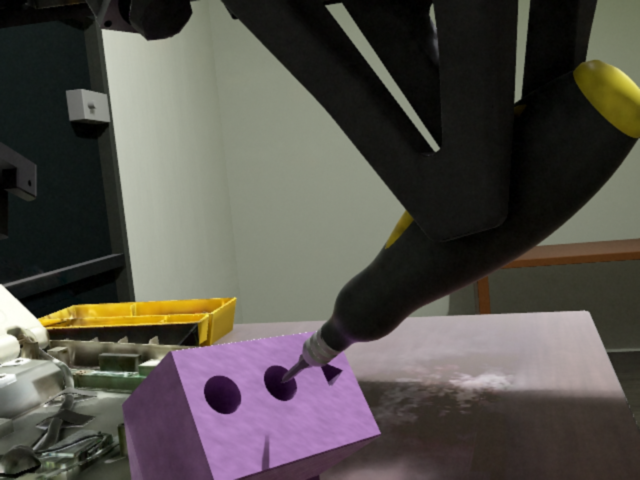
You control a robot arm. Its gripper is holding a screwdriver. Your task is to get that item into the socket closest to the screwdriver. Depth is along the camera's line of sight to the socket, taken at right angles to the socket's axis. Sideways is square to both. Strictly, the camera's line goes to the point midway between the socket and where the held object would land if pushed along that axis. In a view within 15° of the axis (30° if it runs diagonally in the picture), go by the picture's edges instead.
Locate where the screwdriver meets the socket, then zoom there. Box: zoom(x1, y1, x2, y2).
zoom(190, 310, 360, 480)
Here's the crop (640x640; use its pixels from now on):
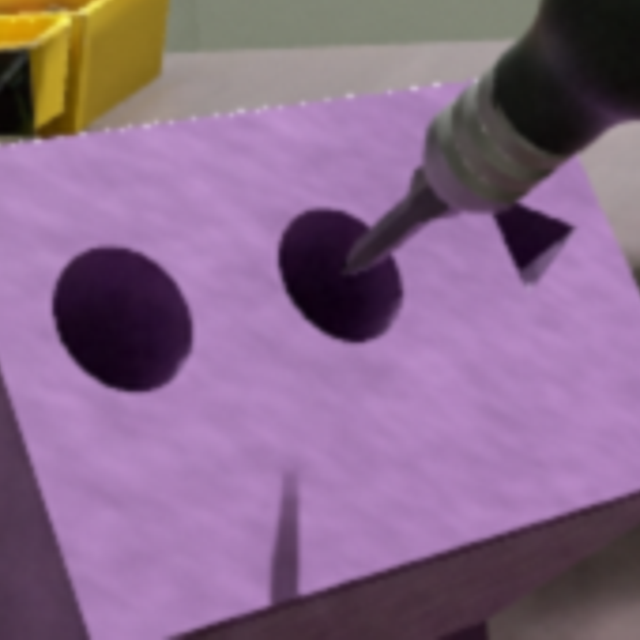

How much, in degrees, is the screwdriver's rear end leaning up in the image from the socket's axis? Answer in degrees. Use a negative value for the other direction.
0

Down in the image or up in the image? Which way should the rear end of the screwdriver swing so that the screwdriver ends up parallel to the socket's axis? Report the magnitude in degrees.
0°

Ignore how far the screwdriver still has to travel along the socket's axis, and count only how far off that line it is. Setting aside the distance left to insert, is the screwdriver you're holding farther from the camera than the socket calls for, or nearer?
Nearer

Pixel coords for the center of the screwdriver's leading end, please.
(344, 272)

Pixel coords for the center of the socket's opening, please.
(341, 274)

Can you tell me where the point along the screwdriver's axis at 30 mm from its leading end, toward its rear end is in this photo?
(591, 60)

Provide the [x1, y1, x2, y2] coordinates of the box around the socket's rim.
[278, 208, 401, 342]

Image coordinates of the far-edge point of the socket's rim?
(382, 239)

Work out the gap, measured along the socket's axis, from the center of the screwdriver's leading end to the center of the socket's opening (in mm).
7 mm

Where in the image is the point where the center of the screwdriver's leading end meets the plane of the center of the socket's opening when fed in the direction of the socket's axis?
(296, 312)
